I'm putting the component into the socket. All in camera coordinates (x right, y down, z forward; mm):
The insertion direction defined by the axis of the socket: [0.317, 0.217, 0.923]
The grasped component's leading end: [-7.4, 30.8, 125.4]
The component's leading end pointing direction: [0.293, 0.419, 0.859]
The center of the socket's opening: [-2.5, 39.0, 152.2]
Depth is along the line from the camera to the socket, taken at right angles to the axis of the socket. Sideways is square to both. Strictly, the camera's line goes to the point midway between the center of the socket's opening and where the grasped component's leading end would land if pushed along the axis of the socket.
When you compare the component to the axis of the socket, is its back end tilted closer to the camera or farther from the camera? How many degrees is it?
2° closer
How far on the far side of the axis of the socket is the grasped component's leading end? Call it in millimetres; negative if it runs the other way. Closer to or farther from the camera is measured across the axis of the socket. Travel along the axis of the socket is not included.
-4.2
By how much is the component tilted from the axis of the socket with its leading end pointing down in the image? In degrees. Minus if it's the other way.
+12
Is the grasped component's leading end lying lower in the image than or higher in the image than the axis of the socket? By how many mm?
1.6 mm higher
